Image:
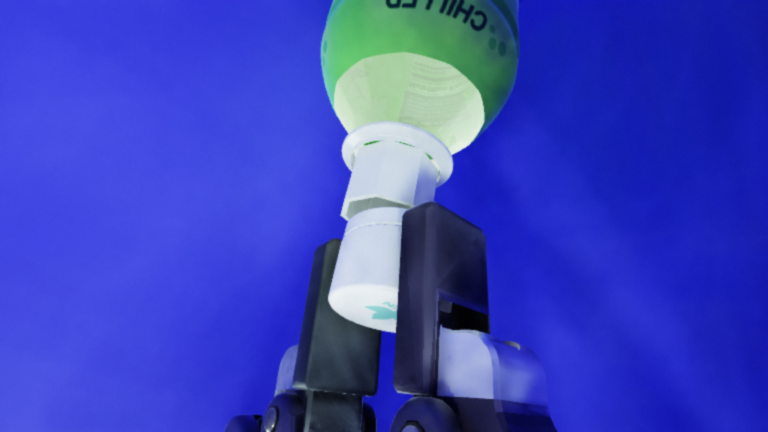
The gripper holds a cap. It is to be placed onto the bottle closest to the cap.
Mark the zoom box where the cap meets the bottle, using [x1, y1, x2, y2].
[280, 170, 480, 370]
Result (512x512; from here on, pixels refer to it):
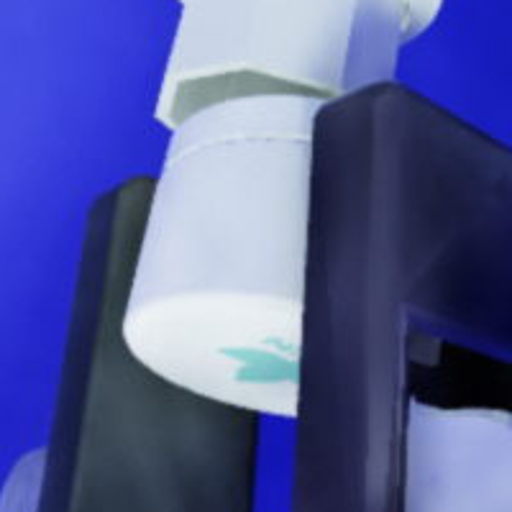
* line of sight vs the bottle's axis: 62 deg

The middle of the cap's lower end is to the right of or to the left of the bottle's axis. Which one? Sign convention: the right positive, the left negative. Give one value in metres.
0.0056

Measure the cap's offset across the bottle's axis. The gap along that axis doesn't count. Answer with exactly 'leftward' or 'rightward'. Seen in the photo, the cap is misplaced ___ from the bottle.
rightward
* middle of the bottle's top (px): x=266, y=124
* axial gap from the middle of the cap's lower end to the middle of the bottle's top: 0.0041 m
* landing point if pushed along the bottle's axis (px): x=317, y=141

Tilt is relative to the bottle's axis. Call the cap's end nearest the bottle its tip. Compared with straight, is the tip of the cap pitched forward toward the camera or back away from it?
The tip is pitched back away from the camera.

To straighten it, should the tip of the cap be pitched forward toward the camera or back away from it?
The tip should be pitched forward toward the camera.

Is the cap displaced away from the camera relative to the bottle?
Yes

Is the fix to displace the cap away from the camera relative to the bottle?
No
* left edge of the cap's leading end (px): x=169, y=149
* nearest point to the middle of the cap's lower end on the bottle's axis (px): x=259, y=159
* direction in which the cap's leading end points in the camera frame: [0.17, -0.82, 0.54]
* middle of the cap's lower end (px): x=311, y=176
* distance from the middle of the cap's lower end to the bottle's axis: 0.0058 m
